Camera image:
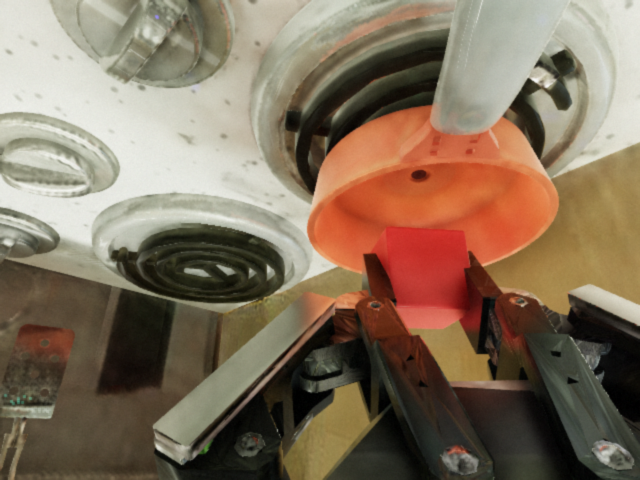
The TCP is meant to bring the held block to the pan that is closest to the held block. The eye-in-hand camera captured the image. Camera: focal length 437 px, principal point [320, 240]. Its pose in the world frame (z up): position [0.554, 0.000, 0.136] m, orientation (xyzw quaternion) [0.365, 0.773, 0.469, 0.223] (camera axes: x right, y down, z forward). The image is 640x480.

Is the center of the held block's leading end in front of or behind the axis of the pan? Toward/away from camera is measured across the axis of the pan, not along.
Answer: behind

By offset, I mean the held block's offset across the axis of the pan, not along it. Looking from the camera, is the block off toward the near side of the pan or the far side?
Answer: Far side

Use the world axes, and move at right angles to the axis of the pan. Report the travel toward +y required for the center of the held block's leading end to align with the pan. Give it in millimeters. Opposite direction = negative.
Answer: -2.1

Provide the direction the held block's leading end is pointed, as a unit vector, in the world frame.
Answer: [-0.03, -0.04, -1.00]

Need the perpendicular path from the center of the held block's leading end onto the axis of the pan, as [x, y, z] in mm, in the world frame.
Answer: [-8.8, -2.1, 0.0]

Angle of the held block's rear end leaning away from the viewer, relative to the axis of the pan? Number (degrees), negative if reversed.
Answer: +3

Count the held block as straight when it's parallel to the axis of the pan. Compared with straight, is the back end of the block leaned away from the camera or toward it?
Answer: Away from the camera

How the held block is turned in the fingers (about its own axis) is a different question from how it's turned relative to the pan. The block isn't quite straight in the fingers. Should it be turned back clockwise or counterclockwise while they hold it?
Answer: It should be turned back counterclockwise, 10 degrees.

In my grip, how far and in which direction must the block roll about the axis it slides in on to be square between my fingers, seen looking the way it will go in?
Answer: 10° counterclockwise

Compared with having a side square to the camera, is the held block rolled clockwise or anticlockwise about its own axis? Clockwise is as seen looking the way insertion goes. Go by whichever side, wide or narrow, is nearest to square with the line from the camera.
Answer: clockwise

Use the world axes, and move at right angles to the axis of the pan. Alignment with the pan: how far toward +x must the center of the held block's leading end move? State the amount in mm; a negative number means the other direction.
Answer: -8.8
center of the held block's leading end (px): [412, 243]
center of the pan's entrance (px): [426, 230]
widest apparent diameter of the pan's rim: 236 px
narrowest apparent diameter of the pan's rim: 109 px
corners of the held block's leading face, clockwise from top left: [386, 224], [465, 229], [434, 259], [366, 256]
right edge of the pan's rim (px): [548, 216]
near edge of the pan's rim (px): [421, 162]
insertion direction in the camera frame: [0.00, -0.89, 0.46]
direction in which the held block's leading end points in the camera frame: [-0.01, -0.91, 0.42]
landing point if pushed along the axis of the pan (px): [412, 240]
